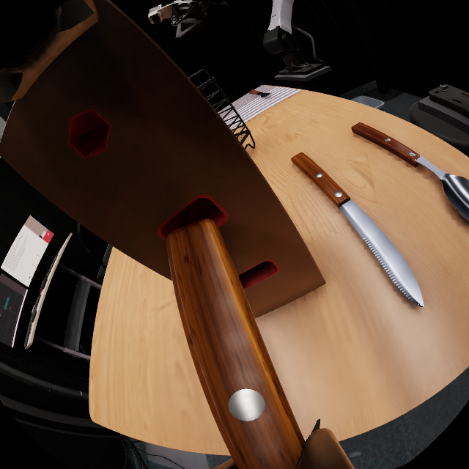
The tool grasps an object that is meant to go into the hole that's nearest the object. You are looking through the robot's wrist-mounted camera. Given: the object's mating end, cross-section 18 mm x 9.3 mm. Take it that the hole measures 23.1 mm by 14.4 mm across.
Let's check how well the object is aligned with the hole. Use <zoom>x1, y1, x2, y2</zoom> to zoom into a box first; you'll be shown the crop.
<zoom>10, 180, 280, 450</zoom>
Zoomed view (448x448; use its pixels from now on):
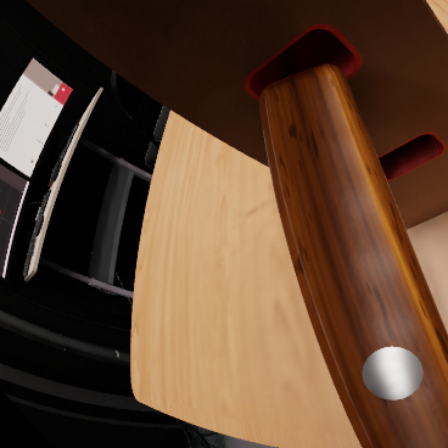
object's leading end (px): (300, 80)
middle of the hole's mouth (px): (302, 74)
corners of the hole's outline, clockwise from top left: (242, 84), (321, 22), (364, 64), (287, 116)
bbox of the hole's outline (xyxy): [242, 22, 364, 116]
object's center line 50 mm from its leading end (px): (381, 333)
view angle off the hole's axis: 40 degrees
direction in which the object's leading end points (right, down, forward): [-0.33, -0.68, 0.65]
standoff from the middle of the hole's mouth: 2 mm
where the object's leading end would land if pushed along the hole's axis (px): (300, 74)

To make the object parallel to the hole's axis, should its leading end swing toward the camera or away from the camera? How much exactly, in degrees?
away, 1 degree

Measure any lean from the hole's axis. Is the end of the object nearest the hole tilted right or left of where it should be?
left

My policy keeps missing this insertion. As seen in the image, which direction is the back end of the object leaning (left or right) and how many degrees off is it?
Right, 9 degrees

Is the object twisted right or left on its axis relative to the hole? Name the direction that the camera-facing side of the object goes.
right

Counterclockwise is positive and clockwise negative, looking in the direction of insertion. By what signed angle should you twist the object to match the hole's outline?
+24°

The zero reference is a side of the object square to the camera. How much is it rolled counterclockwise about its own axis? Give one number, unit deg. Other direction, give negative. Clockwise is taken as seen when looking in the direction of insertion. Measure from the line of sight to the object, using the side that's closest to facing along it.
7
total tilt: 9 degrees
